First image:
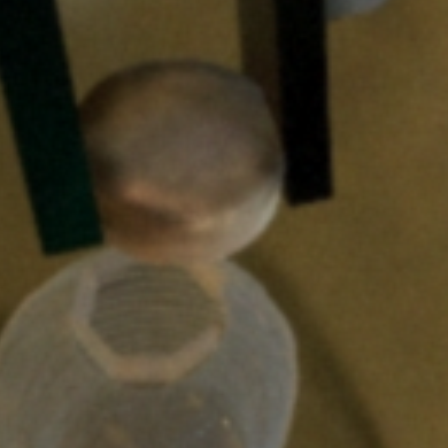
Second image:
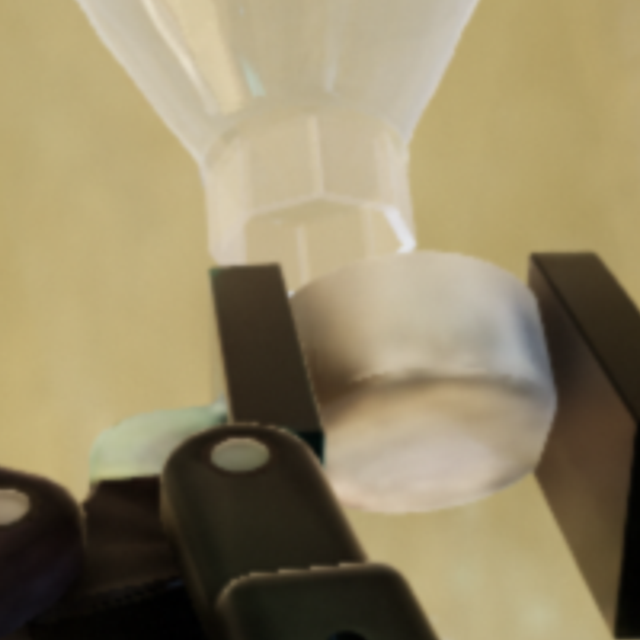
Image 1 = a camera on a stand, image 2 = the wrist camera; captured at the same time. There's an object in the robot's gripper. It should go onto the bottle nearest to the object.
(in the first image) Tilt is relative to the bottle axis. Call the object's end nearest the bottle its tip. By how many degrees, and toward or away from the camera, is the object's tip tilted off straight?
6 degrees, toward the camera.

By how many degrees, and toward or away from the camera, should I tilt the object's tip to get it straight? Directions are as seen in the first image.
6 degrees, away from the camera.
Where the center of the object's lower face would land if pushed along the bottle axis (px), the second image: [383, 194]
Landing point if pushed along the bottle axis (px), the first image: [179, 228]
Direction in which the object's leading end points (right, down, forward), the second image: [-0.03, -0.81, 0.58]
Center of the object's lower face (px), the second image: [400, 329]
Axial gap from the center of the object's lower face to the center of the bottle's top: 17 mm
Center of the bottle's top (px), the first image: [151, 298]

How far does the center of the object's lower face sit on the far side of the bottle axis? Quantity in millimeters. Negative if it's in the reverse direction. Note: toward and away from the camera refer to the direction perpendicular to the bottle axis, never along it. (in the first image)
12
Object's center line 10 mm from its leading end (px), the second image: [413, 412]
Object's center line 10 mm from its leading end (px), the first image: [181, 148]
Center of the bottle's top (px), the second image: [312, 248]

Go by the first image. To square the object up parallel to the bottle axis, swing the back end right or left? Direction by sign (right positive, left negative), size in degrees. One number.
1
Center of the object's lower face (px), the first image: [181, 185]
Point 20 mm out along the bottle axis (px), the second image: [327, 408]
